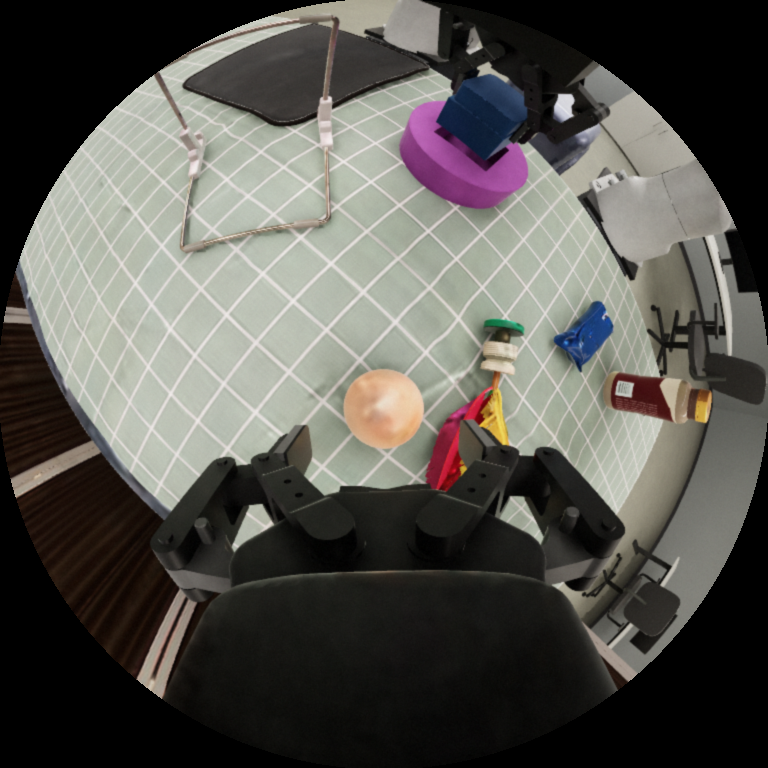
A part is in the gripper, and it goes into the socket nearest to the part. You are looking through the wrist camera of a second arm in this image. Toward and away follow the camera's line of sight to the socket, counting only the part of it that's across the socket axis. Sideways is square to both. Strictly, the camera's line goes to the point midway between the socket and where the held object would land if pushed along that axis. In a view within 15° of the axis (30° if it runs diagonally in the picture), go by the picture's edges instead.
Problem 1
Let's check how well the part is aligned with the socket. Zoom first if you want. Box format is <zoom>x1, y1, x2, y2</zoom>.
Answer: <zoom>380, 70, 530, 220</zoom>
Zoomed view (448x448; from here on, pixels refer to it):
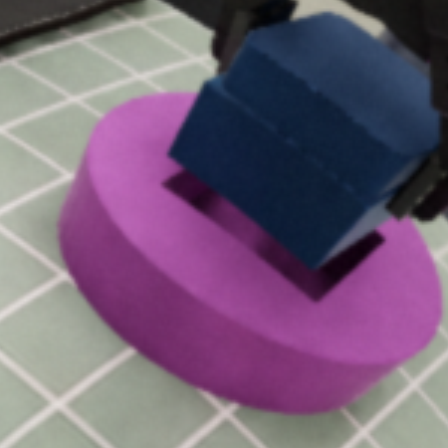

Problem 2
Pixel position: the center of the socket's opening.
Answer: (282, 209)

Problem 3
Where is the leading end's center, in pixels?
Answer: (287, 182)

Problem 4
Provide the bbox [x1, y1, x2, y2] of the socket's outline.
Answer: [159, 131, 386, 304]

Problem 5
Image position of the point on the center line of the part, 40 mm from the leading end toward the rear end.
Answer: (339, 113)

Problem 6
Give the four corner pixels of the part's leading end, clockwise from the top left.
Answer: (164, 154), (265, 108), (395, 215), (311, 272)

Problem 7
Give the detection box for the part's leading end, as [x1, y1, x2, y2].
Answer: [164, 108, 395, 272]

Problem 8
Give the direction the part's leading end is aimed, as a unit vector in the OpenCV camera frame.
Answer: [-0.15, -0.15, 0.98]

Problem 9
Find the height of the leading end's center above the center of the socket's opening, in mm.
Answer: 12.3 mm

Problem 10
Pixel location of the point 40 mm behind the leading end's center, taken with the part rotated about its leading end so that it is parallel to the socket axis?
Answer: (344, 112)

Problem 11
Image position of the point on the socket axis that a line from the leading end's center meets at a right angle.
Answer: (297, 189)

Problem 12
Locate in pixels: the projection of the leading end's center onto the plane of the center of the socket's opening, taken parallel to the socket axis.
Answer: (272, 202)

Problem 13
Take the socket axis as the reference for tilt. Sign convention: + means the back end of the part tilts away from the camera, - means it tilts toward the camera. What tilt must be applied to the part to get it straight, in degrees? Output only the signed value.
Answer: +3.8

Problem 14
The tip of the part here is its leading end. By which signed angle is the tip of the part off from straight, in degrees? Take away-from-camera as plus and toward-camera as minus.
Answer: +3.8°

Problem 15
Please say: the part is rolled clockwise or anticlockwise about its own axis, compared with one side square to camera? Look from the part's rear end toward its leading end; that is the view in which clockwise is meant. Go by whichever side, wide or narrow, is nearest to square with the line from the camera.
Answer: Clockwise

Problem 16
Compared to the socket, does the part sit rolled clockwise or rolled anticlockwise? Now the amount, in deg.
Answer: Clockwise, 4.0 deg
